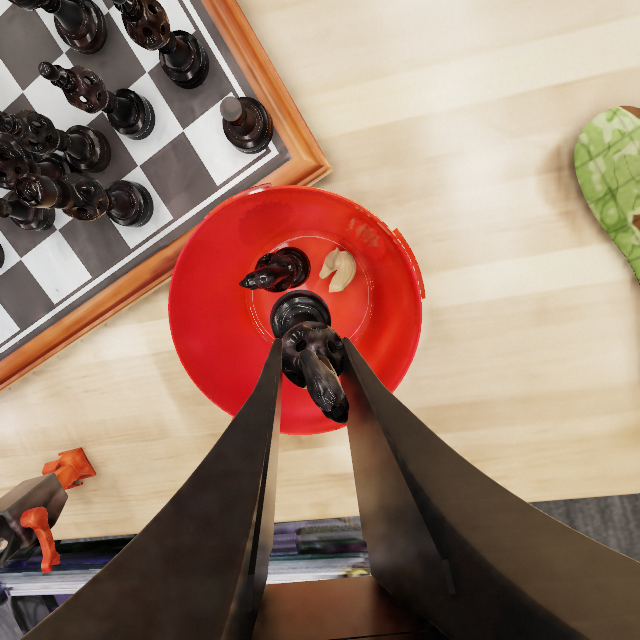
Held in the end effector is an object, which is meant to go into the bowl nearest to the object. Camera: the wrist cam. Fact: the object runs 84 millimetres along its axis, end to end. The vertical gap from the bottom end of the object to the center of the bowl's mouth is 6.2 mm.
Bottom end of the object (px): (300, 319)
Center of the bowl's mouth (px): (290, 320)
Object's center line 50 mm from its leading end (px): (312, 358)
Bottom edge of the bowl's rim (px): (293, 433)
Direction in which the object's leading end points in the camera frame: [-0.15, -0.30, 0.94]
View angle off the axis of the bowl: 17°
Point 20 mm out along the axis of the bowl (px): (283, 330)
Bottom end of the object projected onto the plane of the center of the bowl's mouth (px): (302, 316)
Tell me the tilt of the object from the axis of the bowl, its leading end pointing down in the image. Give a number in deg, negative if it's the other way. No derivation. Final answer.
-4
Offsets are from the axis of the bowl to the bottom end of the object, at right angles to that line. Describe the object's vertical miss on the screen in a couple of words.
Too far up
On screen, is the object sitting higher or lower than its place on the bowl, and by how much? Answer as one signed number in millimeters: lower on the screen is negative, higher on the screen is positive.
+2.5 mm
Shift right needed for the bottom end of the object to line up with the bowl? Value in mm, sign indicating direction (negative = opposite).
-6.0
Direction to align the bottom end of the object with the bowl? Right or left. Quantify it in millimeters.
Left, 6.0 mm
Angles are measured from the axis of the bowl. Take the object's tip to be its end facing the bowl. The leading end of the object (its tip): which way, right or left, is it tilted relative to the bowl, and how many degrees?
Left, 14°
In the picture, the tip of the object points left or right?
left
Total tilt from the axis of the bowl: 14°
